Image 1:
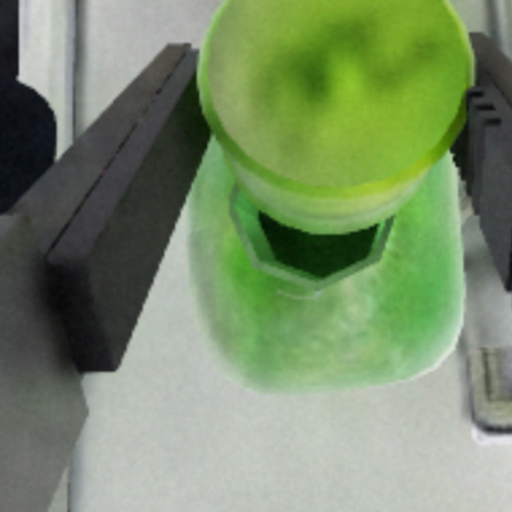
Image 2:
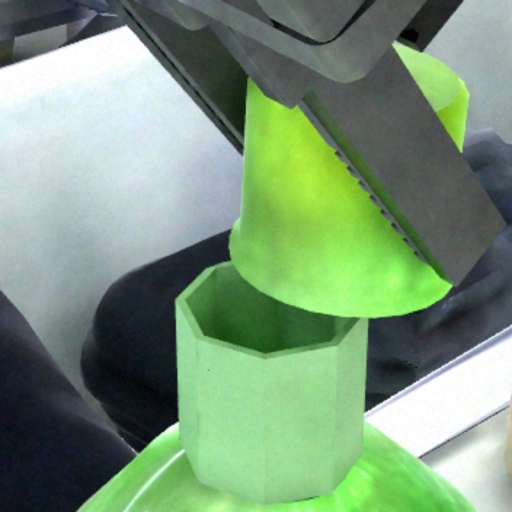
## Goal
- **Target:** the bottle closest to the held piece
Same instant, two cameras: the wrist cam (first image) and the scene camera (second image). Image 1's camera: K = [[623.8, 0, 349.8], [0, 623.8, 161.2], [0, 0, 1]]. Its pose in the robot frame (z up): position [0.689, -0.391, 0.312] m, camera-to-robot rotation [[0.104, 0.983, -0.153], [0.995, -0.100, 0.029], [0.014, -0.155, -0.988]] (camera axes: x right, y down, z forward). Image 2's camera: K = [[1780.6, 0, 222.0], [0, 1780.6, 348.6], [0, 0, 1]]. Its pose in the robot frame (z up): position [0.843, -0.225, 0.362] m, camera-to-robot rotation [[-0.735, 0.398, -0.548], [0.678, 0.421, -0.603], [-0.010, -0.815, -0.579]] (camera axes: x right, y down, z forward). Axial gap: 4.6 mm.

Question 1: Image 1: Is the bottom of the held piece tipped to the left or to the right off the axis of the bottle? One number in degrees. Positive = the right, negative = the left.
0.6

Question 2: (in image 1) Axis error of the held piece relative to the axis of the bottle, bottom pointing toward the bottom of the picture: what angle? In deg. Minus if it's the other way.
4.2

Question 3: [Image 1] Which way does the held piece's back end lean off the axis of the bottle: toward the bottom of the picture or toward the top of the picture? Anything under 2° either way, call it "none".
up

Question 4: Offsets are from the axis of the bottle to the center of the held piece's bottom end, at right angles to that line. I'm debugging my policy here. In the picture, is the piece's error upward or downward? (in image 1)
Upward

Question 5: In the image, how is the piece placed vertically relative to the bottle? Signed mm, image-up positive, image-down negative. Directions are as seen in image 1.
+12.3 mm
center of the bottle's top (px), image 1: (314, 201)
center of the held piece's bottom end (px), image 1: (329, 127)
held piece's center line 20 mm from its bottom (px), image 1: (325, 87)
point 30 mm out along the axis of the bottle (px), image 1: (303, 179)
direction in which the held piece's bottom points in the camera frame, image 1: [0.00, 0.23, 0.97]
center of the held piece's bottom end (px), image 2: (343, 261)
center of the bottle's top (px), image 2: (272, 302)
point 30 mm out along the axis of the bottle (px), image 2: (273, 137)
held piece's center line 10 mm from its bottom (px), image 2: (348, 206)
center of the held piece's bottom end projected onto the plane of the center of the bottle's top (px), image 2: (342, 284)
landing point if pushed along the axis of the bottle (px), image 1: (330, 132)
